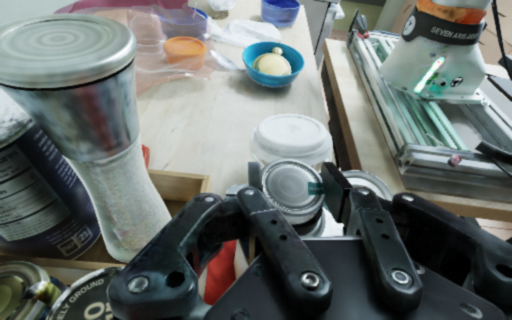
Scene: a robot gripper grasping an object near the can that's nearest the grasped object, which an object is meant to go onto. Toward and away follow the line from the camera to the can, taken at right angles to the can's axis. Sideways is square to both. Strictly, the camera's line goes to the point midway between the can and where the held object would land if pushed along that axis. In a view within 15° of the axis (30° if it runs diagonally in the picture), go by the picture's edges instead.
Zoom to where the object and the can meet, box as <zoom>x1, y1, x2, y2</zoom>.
<zoom>250, 130, 380, 260</zoom>
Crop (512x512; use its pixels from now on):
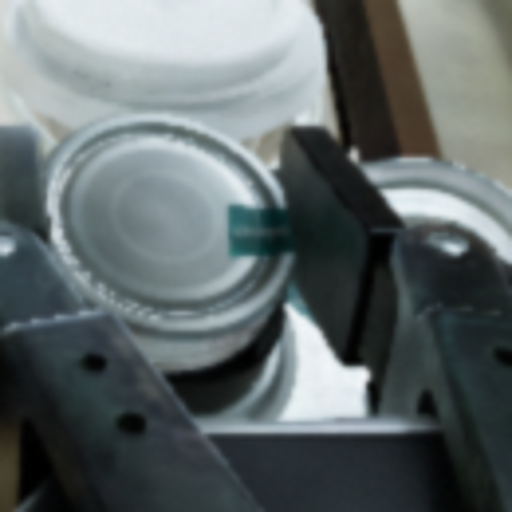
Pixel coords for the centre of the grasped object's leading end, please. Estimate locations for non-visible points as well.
(149, 257)
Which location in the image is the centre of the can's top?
(176, 281)
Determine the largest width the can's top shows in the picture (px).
231 px
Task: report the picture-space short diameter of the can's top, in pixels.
180 px
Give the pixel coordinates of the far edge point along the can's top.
(205, 201)
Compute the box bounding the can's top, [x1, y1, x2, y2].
[63, 193, 287, 383]
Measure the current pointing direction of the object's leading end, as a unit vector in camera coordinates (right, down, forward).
[-0.10, 0.63, 0.77]
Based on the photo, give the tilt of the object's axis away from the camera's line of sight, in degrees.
34 deg
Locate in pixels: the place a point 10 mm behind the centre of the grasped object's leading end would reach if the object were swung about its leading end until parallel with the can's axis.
(162, 221)
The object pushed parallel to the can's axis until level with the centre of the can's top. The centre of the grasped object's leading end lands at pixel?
(145, 267)
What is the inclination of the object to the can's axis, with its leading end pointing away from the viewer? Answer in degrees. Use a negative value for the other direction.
4
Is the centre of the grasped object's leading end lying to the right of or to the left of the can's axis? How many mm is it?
left, 5.5 mm
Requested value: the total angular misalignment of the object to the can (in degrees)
4 deg
